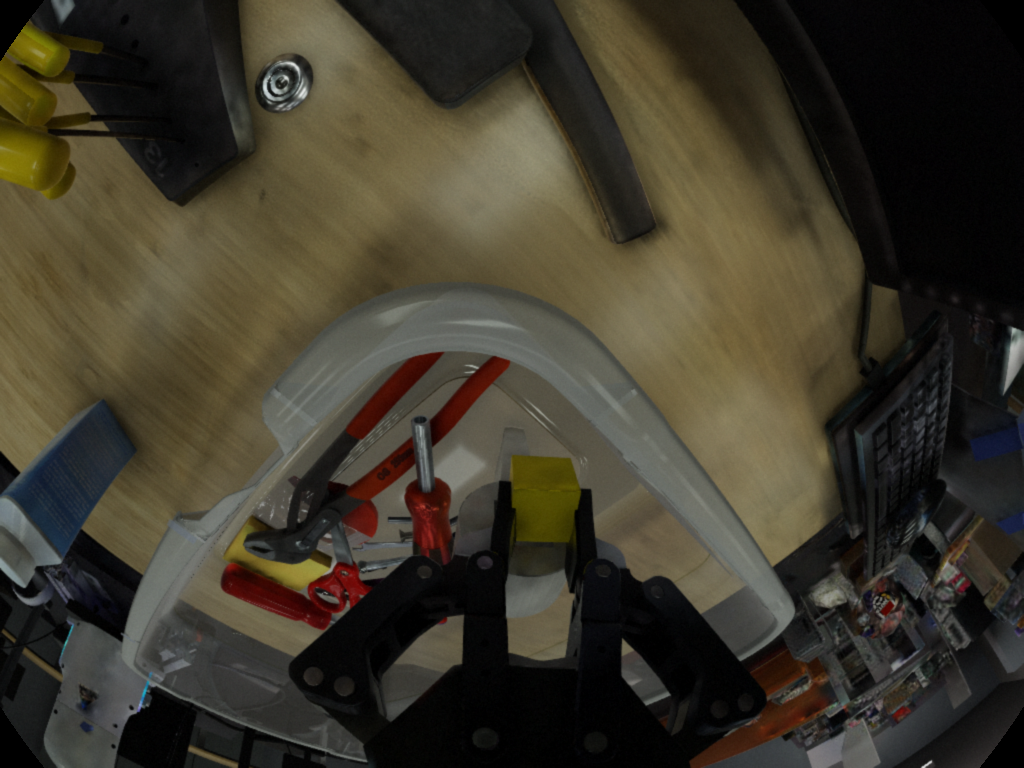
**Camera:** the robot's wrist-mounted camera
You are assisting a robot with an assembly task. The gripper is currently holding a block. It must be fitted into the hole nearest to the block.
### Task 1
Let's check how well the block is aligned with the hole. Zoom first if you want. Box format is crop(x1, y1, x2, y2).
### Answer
crop(430, 440, 630, 640)
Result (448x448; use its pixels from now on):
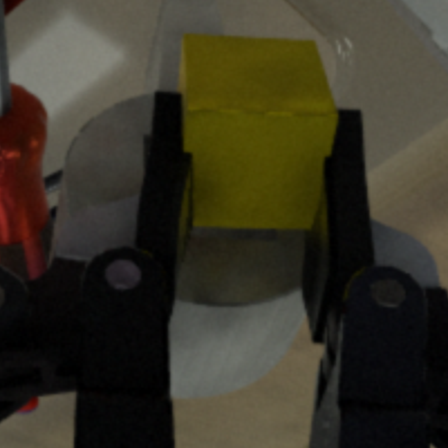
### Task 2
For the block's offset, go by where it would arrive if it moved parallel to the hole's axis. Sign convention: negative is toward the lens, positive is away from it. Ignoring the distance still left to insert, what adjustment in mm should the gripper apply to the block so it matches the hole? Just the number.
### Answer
9.0
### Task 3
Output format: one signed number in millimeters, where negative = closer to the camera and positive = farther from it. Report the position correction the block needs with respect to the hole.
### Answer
9.0
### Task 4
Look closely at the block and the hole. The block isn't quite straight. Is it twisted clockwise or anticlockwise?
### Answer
clockwise
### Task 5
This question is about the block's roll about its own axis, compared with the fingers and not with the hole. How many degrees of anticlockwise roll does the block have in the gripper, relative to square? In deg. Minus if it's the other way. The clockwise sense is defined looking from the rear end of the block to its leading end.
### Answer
4.9
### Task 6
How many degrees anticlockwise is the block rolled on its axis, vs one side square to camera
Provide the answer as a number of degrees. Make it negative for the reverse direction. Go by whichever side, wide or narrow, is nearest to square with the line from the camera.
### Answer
9.9
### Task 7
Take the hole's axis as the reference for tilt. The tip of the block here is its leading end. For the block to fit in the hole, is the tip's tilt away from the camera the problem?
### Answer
No
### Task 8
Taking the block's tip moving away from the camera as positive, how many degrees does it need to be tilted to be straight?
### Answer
7.9°
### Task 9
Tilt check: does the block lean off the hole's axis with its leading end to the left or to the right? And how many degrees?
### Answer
Right, 7.8°
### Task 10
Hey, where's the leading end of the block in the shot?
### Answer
(240, 184)
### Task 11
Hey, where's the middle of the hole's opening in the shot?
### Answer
(208, 186)
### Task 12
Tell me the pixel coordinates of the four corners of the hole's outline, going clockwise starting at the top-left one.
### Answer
(143, 134), (263, 145), (277, 241), (145, 231)
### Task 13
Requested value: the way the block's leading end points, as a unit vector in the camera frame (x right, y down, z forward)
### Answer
[-0.09, 0.94, 0.33]
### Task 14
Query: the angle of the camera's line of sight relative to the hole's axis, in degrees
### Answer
43.4°
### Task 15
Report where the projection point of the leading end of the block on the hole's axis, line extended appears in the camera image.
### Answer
(221, 144)
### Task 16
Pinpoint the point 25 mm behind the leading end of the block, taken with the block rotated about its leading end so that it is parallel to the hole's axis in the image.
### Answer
(272, 88)
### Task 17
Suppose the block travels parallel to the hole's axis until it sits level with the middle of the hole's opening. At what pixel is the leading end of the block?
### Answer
(225, 226)
